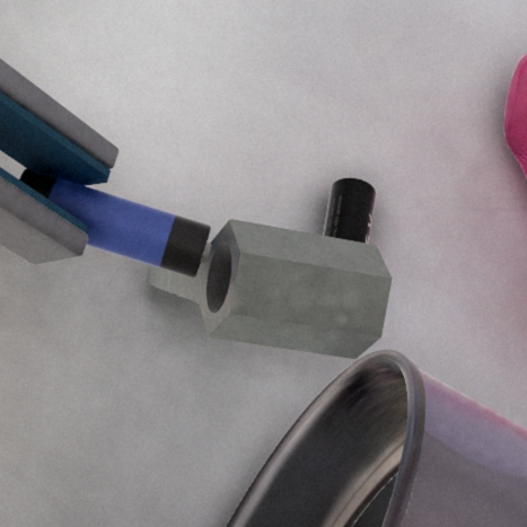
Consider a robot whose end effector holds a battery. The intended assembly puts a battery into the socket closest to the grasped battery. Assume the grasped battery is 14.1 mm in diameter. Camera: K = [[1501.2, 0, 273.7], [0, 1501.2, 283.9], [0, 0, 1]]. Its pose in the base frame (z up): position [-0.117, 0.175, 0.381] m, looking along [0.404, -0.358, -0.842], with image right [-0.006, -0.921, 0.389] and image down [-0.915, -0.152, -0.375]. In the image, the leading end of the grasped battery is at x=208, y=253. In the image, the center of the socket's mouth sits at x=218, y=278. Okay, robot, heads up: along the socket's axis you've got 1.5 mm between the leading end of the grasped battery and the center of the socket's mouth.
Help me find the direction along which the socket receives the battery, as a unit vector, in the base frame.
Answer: [0.00, -1.00, 0.00]

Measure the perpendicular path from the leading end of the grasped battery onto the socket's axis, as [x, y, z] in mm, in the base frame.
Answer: [-7.8, 0.0, 3.4]

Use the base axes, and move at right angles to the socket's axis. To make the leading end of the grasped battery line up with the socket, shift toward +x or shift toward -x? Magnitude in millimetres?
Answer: -x, 7.8 mm

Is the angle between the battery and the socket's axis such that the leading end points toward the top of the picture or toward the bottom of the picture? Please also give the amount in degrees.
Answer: Down, 7.7°

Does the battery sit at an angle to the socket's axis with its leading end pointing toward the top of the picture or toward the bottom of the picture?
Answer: Down

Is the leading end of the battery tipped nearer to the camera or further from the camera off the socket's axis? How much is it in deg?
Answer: Nearer, 18.5°

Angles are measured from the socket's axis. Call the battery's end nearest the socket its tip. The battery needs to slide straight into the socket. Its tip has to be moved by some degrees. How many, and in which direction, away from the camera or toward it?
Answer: 18.5 degrees, away from the camera.

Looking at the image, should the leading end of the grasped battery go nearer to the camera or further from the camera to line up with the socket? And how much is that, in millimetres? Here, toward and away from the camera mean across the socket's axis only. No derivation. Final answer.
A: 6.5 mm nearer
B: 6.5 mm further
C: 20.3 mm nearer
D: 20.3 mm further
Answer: A

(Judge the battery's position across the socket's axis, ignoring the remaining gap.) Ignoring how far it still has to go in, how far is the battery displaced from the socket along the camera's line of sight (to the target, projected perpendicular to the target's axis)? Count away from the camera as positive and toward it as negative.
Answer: +6.5 mm

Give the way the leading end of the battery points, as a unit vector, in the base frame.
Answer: [-0.26, -0.94, 0.22]
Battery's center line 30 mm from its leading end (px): x=95, y=218
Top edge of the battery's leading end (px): x=216, y=228
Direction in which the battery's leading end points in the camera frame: [0.95, 0.30, 0.04]
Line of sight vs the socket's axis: 71.2°
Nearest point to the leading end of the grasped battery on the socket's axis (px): x=213, y=277
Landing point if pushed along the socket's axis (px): x=214, y=254
